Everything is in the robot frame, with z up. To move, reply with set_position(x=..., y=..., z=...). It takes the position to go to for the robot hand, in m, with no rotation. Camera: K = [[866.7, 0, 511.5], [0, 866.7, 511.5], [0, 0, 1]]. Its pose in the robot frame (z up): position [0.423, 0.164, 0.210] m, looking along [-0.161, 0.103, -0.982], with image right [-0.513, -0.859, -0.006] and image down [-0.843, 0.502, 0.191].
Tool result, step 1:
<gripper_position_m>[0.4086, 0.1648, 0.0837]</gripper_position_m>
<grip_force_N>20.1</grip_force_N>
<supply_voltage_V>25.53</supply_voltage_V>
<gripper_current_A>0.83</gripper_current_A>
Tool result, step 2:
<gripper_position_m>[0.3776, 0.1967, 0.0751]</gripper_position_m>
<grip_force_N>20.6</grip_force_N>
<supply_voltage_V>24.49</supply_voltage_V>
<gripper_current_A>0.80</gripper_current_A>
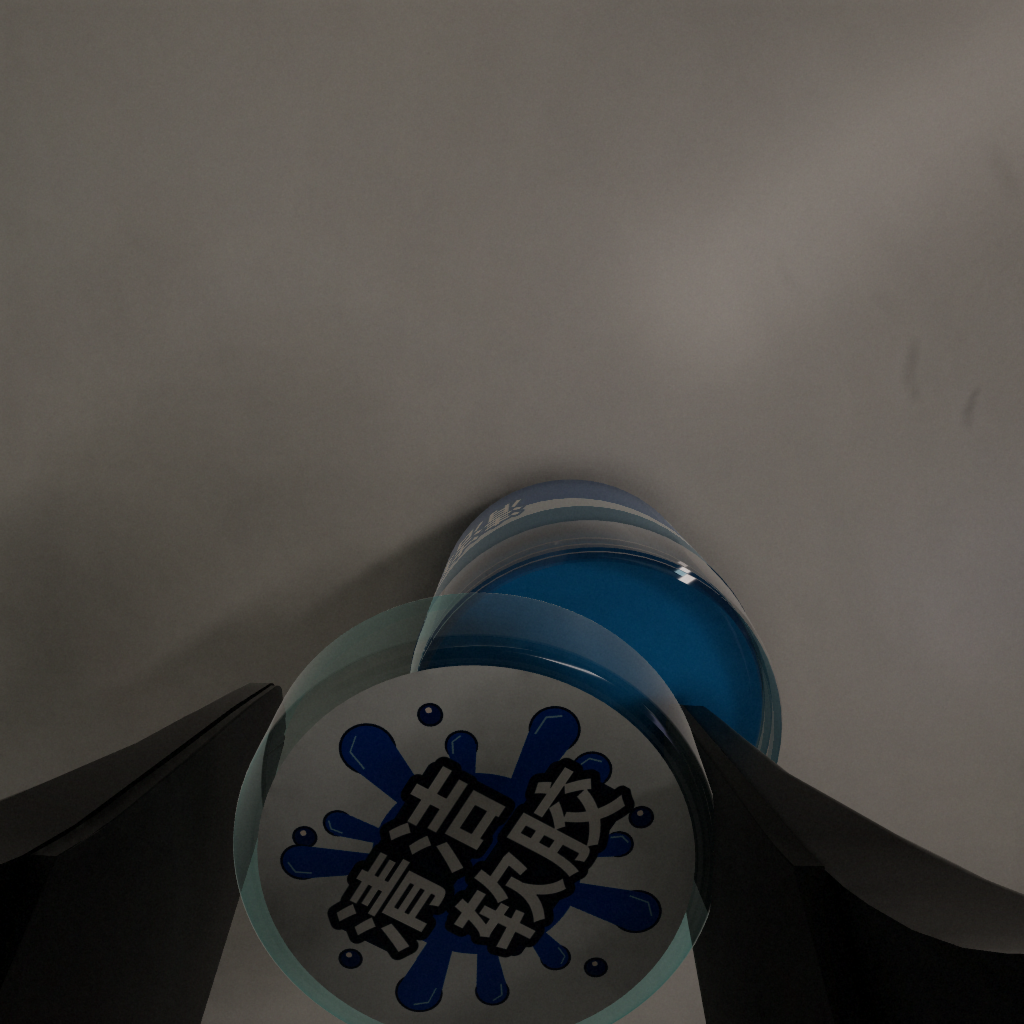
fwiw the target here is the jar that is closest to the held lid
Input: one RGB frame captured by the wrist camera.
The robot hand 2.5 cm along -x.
set_position(x=0.3526, y=0.1967, z=0.0751)

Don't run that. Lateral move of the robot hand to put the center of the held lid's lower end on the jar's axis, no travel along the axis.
set_position(x=0.3706, y=0.1797, z=0.0751)
